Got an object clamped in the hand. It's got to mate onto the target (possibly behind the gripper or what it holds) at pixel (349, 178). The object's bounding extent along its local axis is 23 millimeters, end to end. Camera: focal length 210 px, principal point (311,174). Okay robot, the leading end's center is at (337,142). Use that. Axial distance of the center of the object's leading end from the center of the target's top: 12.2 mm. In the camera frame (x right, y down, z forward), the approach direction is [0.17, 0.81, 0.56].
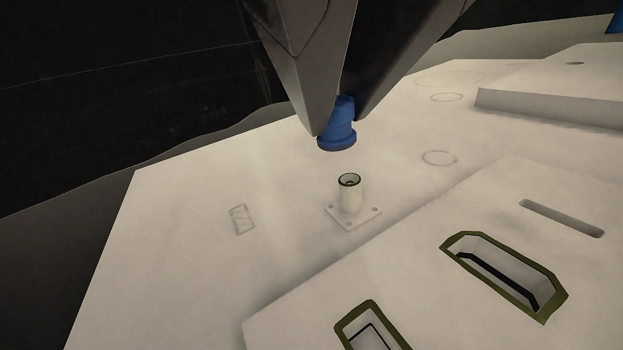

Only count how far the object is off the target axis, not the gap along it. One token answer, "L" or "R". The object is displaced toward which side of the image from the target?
L
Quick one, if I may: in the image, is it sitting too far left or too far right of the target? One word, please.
left
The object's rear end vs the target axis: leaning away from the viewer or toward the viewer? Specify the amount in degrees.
Toward, 0.6°
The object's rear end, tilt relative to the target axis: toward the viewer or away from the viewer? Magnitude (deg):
Toward, 0.6°
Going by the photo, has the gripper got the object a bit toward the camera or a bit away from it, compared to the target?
A bit away from the camera, 7 mm.
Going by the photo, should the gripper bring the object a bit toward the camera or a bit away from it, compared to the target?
A bit toward the camera, 7 mm.
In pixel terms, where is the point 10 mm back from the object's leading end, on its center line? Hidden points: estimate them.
(334,116)
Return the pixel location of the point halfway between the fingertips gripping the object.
(330,123)
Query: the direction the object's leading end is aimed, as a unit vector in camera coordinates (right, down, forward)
[0.16, 0.81, 0.57]
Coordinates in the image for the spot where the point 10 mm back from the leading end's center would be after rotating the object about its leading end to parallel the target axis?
(333,116)
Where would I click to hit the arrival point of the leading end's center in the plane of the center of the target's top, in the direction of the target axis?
(340,169)
